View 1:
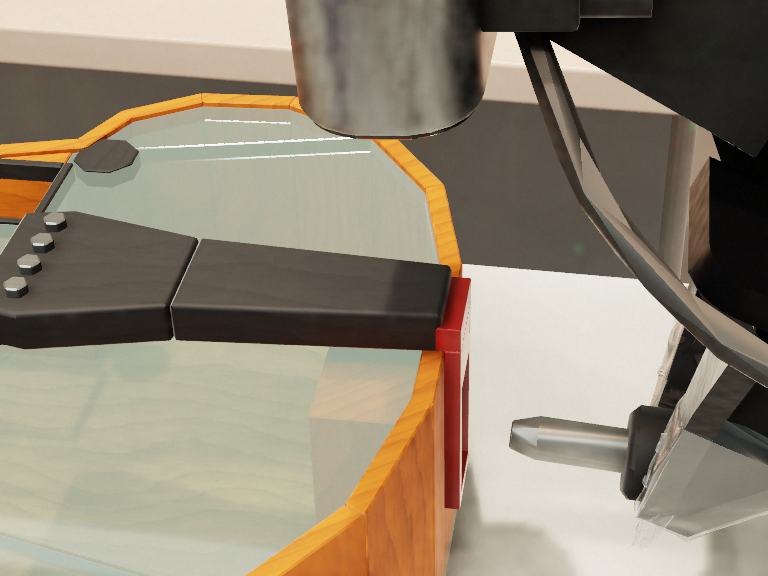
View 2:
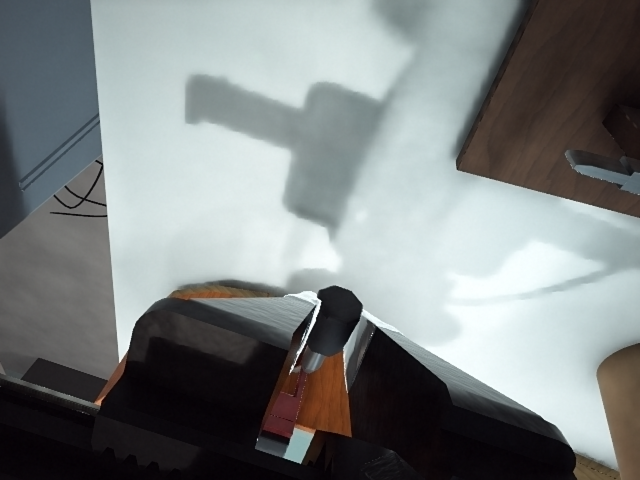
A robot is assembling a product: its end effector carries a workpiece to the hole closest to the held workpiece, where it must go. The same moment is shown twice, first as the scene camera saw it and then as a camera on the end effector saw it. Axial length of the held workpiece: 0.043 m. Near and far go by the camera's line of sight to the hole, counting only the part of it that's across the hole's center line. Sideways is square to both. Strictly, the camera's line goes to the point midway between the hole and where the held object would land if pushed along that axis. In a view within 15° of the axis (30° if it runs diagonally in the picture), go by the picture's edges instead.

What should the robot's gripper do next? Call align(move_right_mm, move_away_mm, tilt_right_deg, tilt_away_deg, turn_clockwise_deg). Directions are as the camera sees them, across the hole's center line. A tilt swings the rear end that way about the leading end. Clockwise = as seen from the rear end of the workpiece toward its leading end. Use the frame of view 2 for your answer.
align(-7.1, 2.5, -1, -4, 0)
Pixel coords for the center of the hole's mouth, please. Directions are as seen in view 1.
[464, 421]
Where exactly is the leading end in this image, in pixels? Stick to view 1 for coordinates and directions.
[510, 434]
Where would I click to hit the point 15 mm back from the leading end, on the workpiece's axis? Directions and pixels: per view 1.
[592, 446]
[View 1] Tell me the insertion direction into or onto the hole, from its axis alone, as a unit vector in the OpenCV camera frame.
[-0.99, -0.07, 0.13]
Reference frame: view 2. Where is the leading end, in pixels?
[308, 367]
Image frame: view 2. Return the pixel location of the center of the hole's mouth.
[290, 366]
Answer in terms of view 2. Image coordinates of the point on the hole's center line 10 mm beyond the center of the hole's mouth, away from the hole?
[295, 354]
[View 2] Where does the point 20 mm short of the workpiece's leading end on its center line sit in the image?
[322, 339]
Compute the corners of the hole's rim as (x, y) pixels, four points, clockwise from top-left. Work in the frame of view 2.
[286, 339], [307, 346], [295, 395], [271, 388]
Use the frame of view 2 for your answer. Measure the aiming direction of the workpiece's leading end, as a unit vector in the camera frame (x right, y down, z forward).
[-0.29, 0.73, 0.62]
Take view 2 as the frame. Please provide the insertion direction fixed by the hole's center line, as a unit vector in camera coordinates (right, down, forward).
[-0.26, 0.70, 0.66]
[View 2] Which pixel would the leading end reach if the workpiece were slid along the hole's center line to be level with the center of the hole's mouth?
[303, 378]
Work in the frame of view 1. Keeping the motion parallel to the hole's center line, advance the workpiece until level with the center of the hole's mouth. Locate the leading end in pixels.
[461, 429]
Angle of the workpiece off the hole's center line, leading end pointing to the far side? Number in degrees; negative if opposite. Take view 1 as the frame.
-1
